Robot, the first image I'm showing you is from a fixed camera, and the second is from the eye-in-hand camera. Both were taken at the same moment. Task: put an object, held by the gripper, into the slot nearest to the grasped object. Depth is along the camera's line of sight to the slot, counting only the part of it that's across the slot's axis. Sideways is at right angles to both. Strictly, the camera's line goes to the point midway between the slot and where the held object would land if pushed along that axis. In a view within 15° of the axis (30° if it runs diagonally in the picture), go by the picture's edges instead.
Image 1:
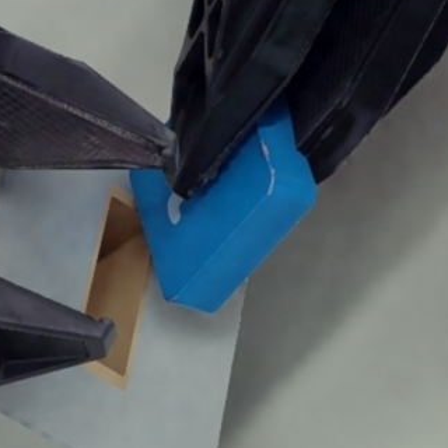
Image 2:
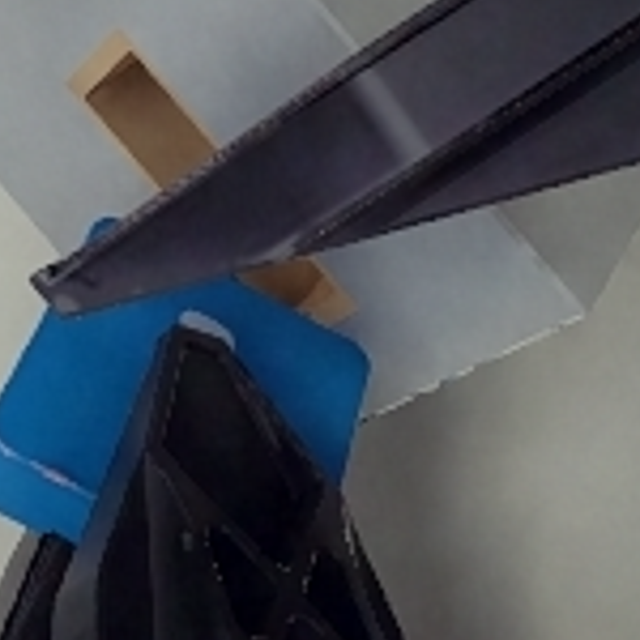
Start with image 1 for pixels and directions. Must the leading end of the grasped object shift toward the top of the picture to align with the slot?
no
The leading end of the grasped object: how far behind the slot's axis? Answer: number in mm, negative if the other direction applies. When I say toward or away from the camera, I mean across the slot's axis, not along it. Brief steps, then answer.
Image 1: leading end at (166, 243), slot at (117, 284)
Image 2: leading end at (221, 305), slot at (206, 192)
Let g be the gap along the axis, d the offset away from image 1's camera, and s the offset downward in image 1
s ≈ -1.4 mm
In image 1 it looks 10.8 mm out along the axis: 0.72 g + 0.7 d = 10.8
In image 2 it looks 10.0 mm across the axis (down is positive): 0.8 d - 0.61 s = 10.0
Solving: g = 3.9 mm, d = 11.4 mm
Final answer: 11.4
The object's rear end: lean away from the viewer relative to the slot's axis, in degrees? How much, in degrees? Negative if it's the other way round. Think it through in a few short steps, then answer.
If it were straight, the object would be seen about 47° from end-on
It's seen about 57° from end-on
Its rear end leans 57 - 47 = 10° away from the viewer, so its leading end points toward the viewer
Final answer: 10
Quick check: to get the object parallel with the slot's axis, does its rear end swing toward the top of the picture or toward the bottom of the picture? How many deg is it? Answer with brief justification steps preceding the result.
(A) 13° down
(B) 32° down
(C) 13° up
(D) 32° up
Leading end at (166, 243)
30 mm back along its center line: (268, 128)
If it were straight, that would be at (280, 170)
The difference has a component of 42.1 px toward the top of the picture
At about 6.12 px/mm, that's 42.1 / 6.12 = 6.9 mm
Its rear end leans asin(6.9 / 30) = 13° that way, so its leading end points toward the bottom of the picture
Final answer: A
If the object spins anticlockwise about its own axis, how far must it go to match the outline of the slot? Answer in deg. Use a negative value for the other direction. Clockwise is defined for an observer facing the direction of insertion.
-16
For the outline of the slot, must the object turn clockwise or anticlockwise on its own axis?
clockwise
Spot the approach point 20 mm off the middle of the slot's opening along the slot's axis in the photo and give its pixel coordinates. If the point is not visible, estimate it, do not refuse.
(191, 237)
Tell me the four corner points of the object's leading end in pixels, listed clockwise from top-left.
(125, 170), (168, 183), (209, 319), (164, 307)
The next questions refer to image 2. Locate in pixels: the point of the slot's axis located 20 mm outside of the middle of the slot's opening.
(97, 291)
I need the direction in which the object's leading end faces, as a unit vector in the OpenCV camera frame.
[0.32, -0.59, 0.74]
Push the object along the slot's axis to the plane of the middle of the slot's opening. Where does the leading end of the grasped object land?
(240, 285)
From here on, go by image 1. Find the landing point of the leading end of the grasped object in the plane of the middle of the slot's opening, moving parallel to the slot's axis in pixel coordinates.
(152, 252)
